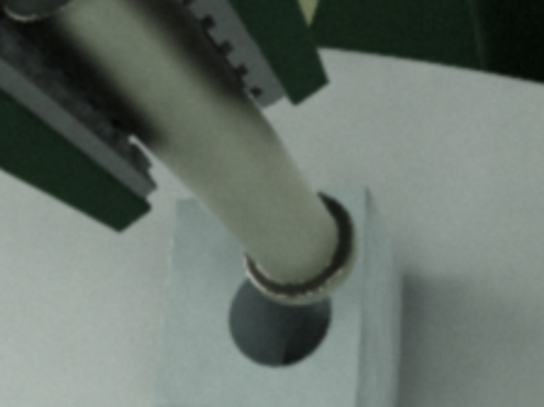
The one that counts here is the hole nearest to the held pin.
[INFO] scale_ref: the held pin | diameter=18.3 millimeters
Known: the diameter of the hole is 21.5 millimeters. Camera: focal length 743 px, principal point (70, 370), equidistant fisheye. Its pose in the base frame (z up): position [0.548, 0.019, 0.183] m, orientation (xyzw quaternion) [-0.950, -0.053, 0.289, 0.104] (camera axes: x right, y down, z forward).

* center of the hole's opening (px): (279, 314)
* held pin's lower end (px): (303, 251)
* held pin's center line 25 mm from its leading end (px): (238, 169)
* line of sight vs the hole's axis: 25°
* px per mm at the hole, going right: 4.8
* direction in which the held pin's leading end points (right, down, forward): [0.58, 0.29, 0.76]
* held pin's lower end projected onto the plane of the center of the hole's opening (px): (346, 312)
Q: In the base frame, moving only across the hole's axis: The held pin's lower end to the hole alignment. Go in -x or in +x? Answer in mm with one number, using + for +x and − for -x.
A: -13.7
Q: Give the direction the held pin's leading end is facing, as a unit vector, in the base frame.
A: [0.06, -0.06, -1.00]
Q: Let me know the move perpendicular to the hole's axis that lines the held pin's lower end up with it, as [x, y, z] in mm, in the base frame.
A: [-13.7, -0.6, 0.0]
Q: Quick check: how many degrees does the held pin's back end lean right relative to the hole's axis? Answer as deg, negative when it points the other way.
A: -3
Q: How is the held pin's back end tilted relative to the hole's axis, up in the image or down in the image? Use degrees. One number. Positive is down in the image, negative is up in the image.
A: -4
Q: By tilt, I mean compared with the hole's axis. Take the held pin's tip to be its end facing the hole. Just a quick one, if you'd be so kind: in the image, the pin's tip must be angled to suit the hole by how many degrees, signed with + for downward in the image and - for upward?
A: -4°
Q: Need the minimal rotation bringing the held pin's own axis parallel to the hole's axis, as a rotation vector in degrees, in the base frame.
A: [4, 4, 0]
